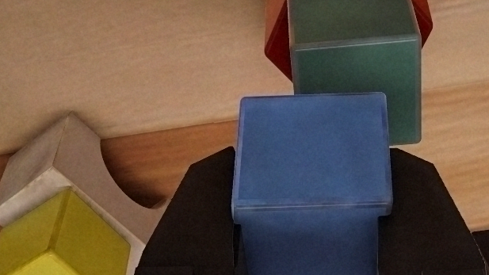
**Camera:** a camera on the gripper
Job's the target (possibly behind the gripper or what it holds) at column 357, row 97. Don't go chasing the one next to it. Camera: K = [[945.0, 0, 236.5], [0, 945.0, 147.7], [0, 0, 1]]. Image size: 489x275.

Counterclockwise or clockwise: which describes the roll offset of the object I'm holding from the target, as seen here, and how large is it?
Clockwise, 3.1°.

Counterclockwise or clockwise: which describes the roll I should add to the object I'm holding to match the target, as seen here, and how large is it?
Counterclockwise, 3.1°.

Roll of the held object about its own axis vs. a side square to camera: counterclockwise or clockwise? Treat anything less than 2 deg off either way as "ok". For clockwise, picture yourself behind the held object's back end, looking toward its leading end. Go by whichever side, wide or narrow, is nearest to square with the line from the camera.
Clockwise

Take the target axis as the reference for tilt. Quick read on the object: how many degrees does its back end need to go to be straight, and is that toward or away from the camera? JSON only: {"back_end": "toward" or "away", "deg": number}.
{"back_end": "toward", "deg": 11.6}

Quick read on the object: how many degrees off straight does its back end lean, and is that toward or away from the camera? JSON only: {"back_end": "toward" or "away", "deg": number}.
{"back_end": "away", "deg": 11.6}

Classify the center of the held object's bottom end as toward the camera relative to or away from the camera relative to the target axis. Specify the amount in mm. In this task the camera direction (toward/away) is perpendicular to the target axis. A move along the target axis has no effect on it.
Toward, 3.3 mm

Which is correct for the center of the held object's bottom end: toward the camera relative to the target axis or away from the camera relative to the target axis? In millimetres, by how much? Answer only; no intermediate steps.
Toward, 3.3 mm

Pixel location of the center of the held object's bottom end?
(311, 141)

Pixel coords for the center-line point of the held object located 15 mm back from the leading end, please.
(315, 196)

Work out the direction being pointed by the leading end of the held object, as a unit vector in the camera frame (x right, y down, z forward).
[0.00, -0.73, 0.68]

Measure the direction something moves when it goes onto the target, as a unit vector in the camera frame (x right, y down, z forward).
[0.02, -0.58, 0.81]

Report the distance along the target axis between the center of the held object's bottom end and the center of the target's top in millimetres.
19.7 mm

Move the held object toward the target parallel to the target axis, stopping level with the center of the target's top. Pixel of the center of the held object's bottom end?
(307, 91)
